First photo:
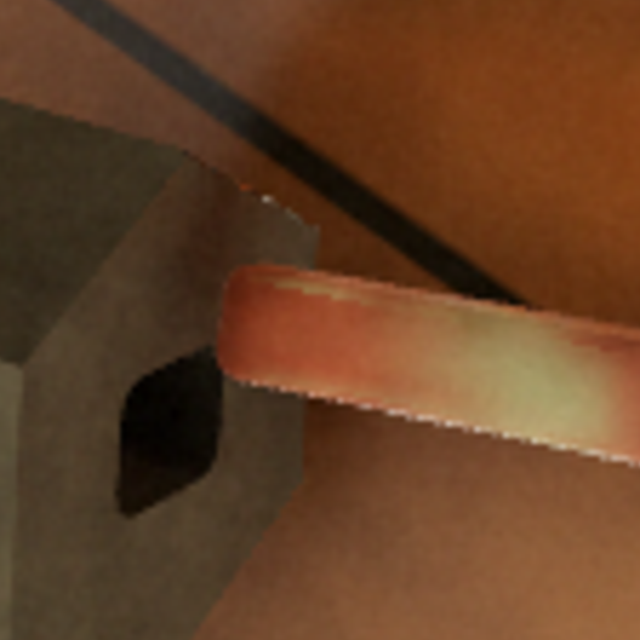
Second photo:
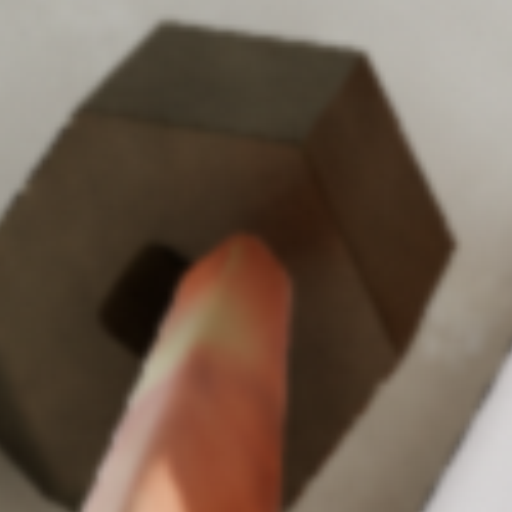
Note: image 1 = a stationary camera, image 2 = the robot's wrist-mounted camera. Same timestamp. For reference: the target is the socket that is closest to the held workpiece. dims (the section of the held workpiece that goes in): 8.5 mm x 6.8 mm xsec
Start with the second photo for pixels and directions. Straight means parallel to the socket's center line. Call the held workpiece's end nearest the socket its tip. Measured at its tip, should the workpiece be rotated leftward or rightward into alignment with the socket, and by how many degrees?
Rightward, 8°
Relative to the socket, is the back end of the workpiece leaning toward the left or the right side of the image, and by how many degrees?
Toward the right side, 8 degrees
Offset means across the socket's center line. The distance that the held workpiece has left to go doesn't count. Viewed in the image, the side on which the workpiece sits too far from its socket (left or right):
Right
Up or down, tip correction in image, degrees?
Down 3°
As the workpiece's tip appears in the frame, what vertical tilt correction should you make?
Tip tilted down
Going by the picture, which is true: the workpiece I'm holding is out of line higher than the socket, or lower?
higher
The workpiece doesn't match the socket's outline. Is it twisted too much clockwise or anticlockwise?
clockwise
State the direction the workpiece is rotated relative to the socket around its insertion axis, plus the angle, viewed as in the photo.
clockwise, 15°
